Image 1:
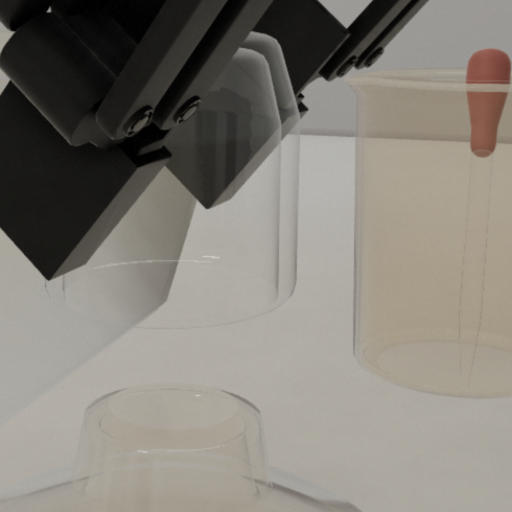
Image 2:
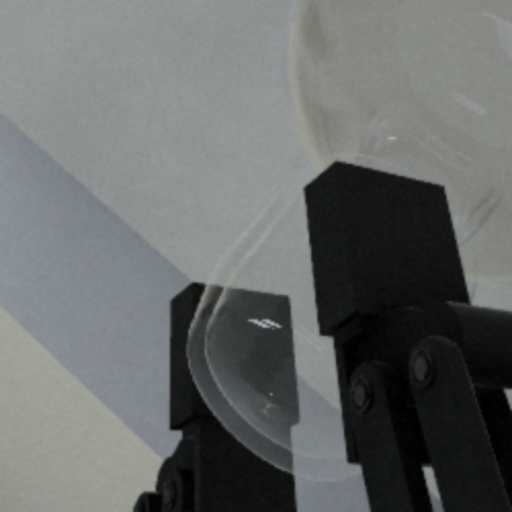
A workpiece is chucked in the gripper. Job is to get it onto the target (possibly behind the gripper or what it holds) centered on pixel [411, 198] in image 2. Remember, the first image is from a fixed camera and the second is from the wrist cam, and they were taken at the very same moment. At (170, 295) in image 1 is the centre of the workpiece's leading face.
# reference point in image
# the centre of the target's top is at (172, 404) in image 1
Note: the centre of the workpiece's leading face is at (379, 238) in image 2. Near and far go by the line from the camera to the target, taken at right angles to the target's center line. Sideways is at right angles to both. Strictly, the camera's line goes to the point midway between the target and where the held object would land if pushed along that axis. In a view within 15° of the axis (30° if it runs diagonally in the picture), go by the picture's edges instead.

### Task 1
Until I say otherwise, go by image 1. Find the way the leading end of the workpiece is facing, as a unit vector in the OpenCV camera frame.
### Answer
[0.02, 0.96, 0.27]
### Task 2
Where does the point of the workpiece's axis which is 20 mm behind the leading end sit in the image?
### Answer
(168, 150)
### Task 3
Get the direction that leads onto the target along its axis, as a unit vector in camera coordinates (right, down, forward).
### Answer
[0.00, 0.96, 0.26]
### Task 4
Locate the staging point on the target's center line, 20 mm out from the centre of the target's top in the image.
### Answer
(173, 264)
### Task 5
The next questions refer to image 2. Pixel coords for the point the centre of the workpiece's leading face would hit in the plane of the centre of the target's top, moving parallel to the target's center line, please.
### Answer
(412, 188)
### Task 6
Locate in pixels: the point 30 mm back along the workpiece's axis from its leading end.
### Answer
(289, 370)
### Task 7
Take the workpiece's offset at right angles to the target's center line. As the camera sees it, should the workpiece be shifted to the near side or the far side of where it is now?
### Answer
the far side
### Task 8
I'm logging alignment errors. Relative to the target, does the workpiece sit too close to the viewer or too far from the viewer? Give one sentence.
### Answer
It sits too close to the viewer.
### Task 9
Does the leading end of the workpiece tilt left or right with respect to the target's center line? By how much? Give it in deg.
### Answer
Right, 1°
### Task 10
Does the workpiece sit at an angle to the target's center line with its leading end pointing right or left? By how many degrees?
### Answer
Right, 1°
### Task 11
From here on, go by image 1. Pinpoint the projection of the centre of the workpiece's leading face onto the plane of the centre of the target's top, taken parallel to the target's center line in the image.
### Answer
(170, 398)
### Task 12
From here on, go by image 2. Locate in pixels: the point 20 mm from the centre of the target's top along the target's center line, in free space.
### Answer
(367, 268)
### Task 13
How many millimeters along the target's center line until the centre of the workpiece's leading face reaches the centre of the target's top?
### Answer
15.0 mm
